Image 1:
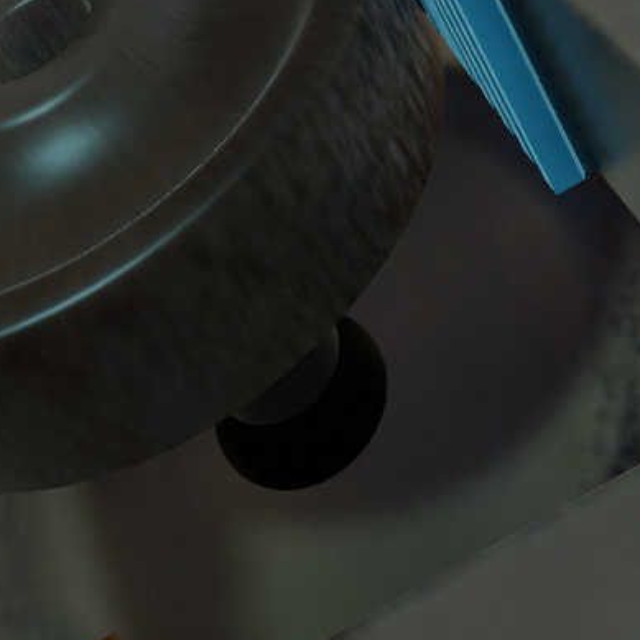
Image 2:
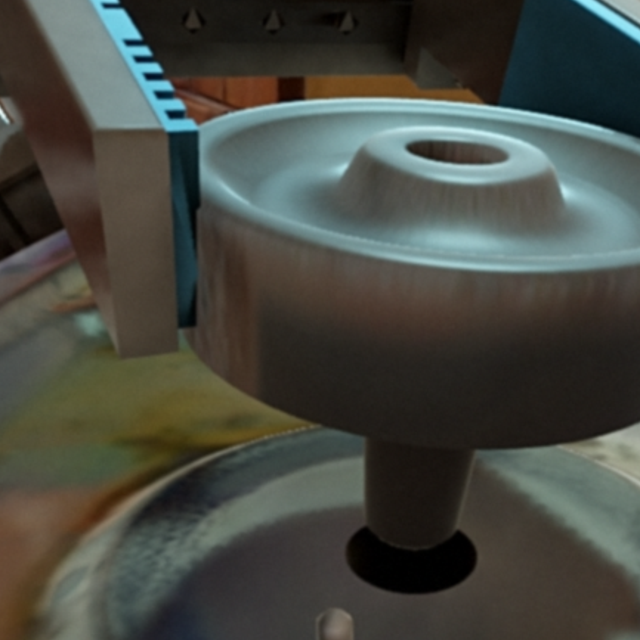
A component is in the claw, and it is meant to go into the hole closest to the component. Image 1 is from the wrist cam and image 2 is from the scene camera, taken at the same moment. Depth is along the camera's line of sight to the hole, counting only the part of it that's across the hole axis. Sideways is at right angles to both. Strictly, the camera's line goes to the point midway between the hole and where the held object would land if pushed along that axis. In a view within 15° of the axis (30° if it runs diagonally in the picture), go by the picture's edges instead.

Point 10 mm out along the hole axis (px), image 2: (413, 499)
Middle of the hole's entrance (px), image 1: (299, 395)

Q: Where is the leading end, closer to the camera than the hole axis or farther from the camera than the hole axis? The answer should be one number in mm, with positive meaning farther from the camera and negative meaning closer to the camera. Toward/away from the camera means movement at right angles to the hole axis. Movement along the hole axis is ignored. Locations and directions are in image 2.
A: -0.4
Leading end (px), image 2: (410, 521)
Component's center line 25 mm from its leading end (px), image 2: (428, 378)

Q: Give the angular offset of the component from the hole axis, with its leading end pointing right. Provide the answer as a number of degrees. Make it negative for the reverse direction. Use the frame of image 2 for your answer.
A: -4

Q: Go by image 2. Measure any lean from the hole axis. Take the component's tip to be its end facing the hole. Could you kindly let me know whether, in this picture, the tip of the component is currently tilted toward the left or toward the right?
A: The tip is tilted toward the left.

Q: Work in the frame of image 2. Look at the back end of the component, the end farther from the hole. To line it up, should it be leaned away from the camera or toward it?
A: Away

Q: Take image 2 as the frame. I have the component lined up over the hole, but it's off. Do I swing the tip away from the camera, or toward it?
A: Toward the camera.
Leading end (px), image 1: (281, 367)

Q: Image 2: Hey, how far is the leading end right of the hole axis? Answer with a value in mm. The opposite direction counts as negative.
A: -0.3

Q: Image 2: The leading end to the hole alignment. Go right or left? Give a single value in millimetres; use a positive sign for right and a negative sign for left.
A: 0.3
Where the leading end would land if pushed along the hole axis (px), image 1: (302, 392)
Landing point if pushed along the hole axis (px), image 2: (409, 554)
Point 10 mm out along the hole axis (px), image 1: (265, 355)
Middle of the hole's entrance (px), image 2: (411, 552)

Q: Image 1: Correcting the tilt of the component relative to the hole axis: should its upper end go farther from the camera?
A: No
